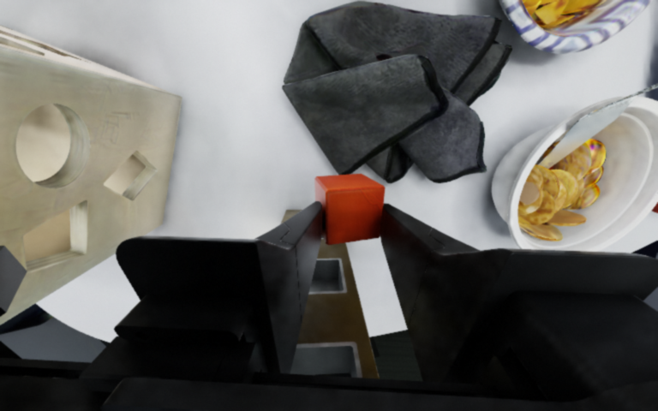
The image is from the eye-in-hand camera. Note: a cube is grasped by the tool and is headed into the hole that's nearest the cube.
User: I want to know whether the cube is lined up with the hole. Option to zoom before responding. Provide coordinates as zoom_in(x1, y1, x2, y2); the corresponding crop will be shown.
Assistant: zoom_in(220, 130, 440, 350)
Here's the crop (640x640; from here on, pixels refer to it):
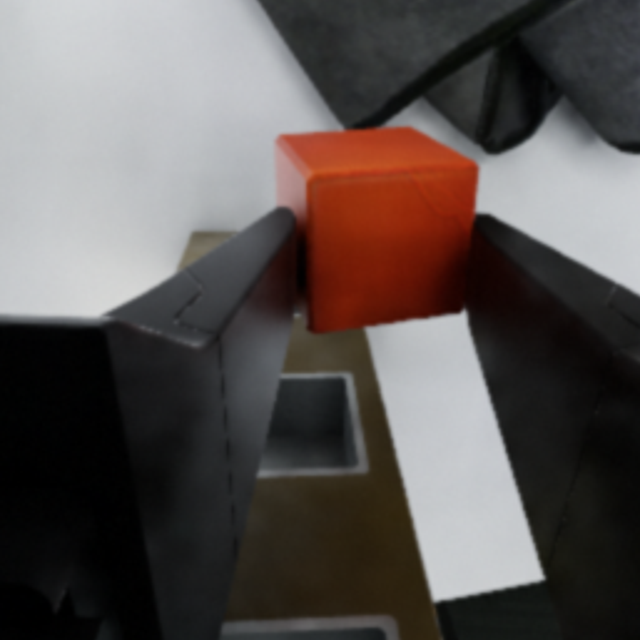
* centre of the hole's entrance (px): [279, 419]
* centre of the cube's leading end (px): [364, 289]
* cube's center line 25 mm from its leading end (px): [368, 167]
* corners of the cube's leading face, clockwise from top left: [277, 266], [407, 252], [466, 315], [308, 337]
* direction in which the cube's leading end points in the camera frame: [0.00, 0.93, 0.37]
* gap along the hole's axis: 32.3 mm
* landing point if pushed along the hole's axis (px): [359, 424]

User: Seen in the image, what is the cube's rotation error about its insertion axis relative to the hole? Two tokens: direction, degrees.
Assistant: anticlockwise 11.5

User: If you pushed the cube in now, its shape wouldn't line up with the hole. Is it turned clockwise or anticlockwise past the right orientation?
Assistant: It's turned anticlockwise past it.

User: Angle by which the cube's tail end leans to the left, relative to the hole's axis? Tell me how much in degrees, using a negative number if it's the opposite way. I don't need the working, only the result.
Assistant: 0.3

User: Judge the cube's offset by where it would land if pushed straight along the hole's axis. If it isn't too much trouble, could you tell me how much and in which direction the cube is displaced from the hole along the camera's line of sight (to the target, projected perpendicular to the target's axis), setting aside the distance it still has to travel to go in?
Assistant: 1.4 mm toward the camera

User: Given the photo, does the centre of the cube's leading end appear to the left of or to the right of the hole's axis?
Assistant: right

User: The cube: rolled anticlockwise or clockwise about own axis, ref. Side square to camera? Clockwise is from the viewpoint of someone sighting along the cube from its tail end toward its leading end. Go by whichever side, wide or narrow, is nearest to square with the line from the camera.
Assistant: anticlockwise

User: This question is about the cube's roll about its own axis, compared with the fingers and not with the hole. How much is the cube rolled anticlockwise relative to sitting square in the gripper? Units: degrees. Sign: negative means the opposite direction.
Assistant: 16.6
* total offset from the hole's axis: 17.4 mm
